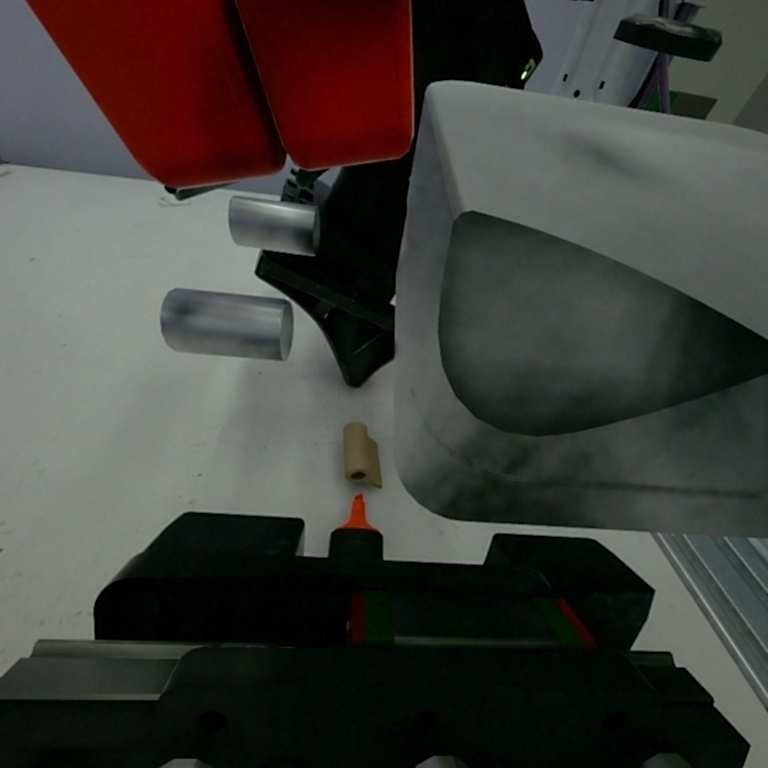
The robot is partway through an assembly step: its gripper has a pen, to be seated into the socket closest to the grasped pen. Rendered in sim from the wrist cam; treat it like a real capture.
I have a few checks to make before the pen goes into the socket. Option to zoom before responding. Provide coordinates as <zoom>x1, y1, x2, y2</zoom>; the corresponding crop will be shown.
<zoom>310, 460, 410, 560</zoom>
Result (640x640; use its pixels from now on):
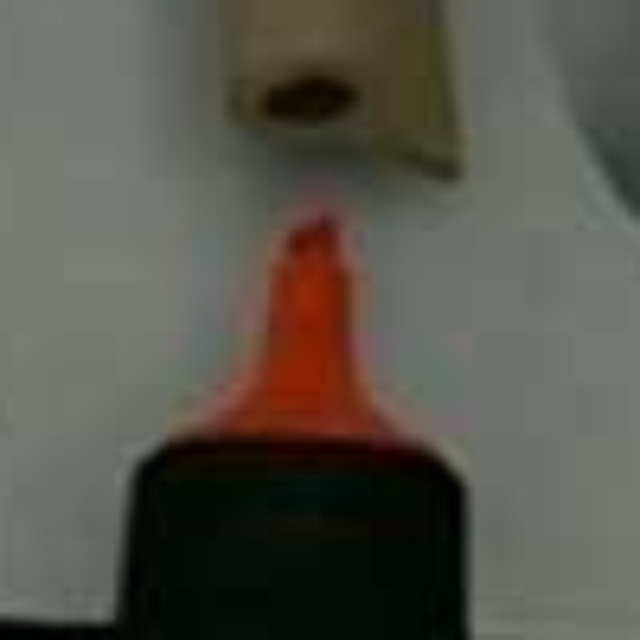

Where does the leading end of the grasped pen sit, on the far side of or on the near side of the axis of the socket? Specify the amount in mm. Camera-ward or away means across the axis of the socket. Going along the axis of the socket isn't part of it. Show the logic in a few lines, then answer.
Leading end at [316, 218], socket at [309, 101]
Gap along the axis ≈ 10.9 mm
Pushed straight in, it lands at [308, 110]
Its miss has a component of 9.1 px to the far side
Scale that way ≈ 5.28 px/mm
Offset = 9.1 / 5.28 = 1.7 mm
So: far side, 1.7 mm

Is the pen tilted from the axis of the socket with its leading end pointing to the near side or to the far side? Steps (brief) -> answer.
If it were straight, the pen would be seen about 64° from end-on
It's seen about 51° from end-on
Its tail end leans 64 - 51 = 13° to the near side, so its leading end points to the far side
So: far side

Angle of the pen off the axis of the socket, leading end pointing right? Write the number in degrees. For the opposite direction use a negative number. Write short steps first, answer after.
Leading end at [316, 218]
30 mm back along its center line: [300, 524]
If it were straight, that would be at [339, 563]
The difference has a component of 36.3 px left
At about 12.46 px/mm, that's 36.3 / 12.46 = 2.9 mm
Its tail end leans asin(2.9 / 30) = 6° that way, so its leading end points right
So: 6

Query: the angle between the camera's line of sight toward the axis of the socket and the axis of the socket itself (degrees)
61°

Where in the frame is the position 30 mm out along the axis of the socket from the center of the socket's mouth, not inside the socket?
[330, 420]

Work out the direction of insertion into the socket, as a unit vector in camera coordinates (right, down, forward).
[-0.12, -0.71, 0.69]
